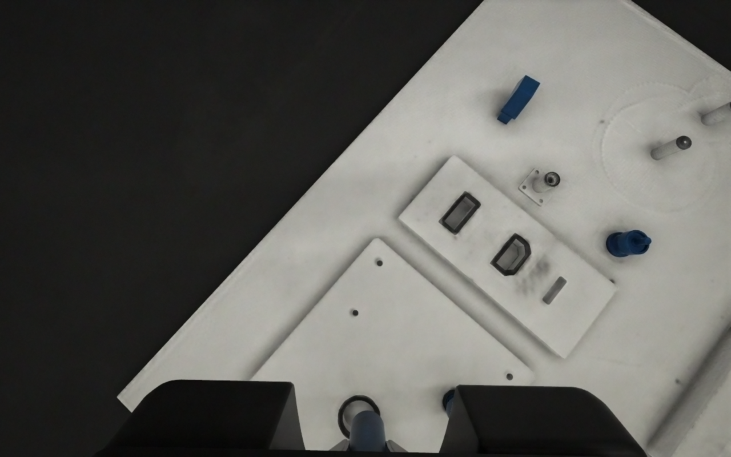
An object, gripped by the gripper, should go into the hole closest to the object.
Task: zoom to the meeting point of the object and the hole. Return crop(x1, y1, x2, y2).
crop(320, 357, 420, 457)
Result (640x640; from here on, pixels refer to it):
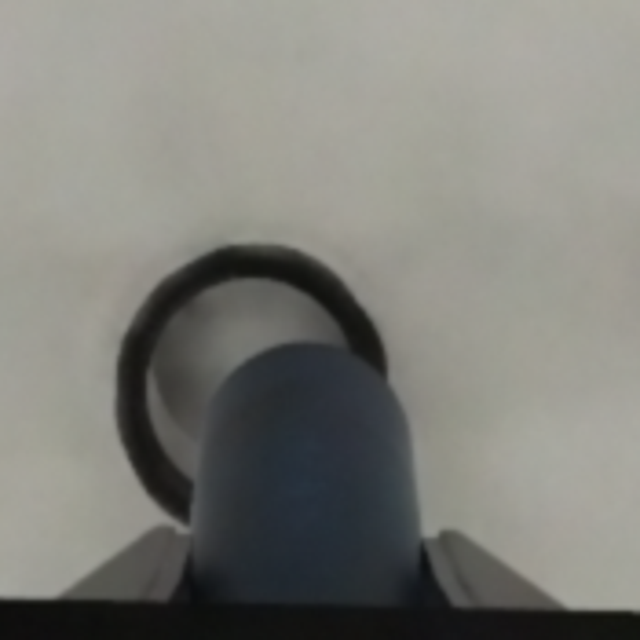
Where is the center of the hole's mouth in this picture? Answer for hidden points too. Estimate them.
(252, 390)
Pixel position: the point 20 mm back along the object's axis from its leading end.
(305, 587)
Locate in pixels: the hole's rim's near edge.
(253, 277)
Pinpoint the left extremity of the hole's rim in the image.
(145, 389)
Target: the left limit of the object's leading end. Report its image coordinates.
(198, 451)
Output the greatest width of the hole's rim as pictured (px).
226 px
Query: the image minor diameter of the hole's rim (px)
211 px
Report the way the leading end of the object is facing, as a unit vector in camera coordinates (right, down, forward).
[0.00, 0.13, 0.99]
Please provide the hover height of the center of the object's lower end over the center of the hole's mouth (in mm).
13.9 mm
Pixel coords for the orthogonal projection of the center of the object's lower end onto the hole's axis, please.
(249, 463)
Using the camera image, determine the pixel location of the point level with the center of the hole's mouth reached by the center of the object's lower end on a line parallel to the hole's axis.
(303, 380)
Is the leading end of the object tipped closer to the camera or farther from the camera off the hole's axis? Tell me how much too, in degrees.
closer, 1°
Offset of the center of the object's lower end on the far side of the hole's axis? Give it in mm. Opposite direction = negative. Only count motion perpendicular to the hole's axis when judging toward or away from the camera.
-0.8
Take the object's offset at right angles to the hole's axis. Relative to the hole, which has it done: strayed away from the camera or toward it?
toward
